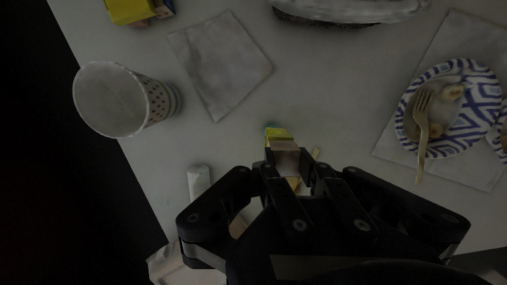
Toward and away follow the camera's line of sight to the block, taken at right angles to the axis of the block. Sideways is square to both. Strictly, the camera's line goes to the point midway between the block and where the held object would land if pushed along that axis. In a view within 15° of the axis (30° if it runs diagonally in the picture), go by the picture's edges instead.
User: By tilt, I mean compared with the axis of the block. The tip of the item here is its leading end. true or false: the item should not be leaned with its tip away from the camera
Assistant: false
